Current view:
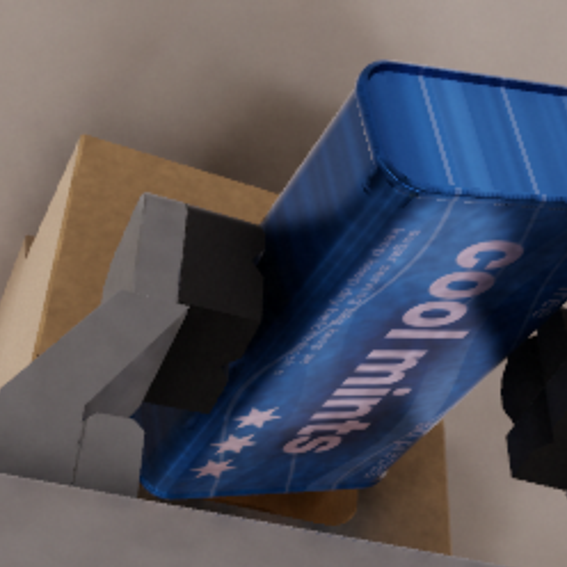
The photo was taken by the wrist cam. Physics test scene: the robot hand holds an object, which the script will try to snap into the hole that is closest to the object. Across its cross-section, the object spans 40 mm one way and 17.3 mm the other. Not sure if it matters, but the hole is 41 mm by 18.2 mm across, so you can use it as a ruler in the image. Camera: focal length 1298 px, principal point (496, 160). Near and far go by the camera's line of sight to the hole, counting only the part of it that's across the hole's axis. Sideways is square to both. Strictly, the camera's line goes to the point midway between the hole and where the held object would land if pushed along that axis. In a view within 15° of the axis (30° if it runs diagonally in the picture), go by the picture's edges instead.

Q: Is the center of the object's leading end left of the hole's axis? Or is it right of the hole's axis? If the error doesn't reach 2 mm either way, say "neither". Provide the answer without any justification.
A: right
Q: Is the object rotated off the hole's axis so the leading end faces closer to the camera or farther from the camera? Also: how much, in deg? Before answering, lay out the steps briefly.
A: Leading end at (261, 440)
50 mm back along its center line: (412, 268)
If it were straight, that would be at (409, 232)
The difference has a component of 26.1 px closer to the camera
At about 5.2 px/mm, that's 26.1 / 5.2 = 5.0 mm
Its tail end leans asin(5.0 / 50) = 6° that way, so its leading end points farther from the camera
Final answer: farther, 6°
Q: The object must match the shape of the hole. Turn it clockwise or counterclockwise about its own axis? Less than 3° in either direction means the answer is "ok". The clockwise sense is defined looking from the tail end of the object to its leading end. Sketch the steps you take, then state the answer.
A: Across its leading end, its midline runs from (252, 388) to (271, 495)
Matched to the hole, that would run from (266, 390) to (256, 494)
So it's rolled about 16° counterclockwise
Final answer: clockwise
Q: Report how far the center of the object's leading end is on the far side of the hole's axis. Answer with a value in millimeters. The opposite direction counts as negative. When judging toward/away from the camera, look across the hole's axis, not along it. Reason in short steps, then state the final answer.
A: Leading end at (261, 440), hole at (232, 450)
Gap along the axis ≈ 2.3 mm
Pushed straight in, it lands at (255, 449)
Its miss has a component of 14.6 px farther from the camera
Scale that way ≈ 5.46 px/mm
Offset = 14.6 / 5.46 = 2.7 mm
Final answer: 2.7
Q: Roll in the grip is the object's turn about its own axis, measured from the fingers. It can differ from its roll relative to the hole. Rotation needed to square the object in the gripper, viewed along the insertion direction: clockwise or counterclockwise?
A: Clockwise
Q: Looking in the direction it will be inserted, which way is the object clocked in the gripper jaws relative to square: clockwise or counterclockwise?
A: Counterclockwise
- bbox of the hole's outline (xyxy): [86, 368, 357, 531]
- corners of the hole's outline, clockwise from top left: (104, 368), (357, 429), (357, 531), (86, 474)
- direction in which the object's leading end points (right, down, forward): [-0.50, 0.57, 0.65]
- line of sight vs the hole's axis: 38°
